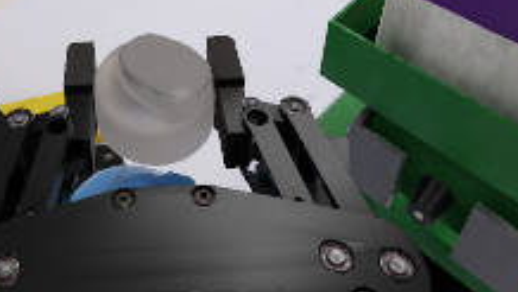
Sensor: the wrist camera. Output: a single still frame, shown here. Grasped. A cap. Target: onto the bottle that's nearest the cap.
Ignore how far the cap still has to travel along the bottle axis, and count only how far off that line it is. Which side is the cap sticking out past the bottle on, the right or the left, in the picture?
left
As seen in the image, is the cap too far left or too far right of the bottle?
Too far left
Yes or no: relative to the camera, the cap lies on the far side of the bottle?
Yes
